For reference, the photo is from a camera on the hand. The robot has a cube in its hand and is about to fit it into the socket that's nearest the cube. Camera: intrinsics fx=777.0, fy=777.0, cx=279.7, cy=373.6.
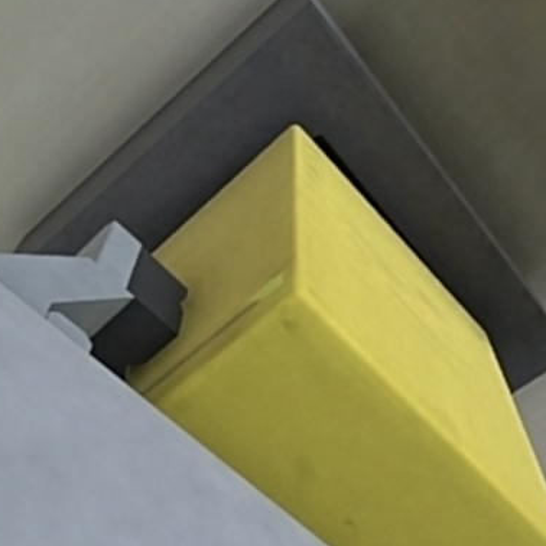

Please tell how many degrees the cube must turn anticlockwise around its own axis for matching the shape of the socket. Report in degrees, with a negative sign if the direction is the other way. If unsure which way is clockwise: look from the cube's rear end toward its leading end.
-3

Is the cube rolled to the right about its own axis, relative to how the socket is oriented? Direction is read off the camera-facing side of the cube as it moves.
no

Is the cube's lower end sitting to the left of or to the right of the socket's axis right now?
left

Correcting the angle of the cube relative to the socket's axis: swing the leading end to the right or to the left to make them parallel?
left

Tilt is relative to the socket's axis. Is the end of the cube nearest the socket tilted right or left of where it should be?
right

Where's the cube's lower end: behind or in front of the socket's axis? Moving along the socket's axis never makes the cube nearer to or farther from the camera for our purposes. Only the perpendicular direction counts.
in front

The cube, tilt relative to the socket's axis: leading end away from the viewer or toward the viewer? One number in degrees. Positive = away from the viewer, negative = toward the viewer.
-1
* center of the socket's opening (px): (297, 334)
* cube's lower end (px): (284, 325)
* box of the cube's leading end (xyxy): [80, 120, 486, 479]
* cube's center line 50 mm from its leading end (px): (282, 491)
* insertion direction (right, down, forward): [-0.02, -0.53, 0.85]
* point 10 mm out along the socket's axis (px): (299, 358)
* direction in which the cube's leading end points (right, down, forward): [0.01, -0.56, 0.83]
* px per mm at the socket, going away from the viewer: 4.0
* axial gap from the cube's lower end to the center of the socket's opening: 5.7 mm
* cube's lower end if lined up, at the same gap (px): (298, 347)
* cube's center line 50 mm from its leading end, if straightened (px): (292, 484)
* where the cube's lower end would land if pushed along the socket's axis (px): (283, 312)
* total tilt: 2°
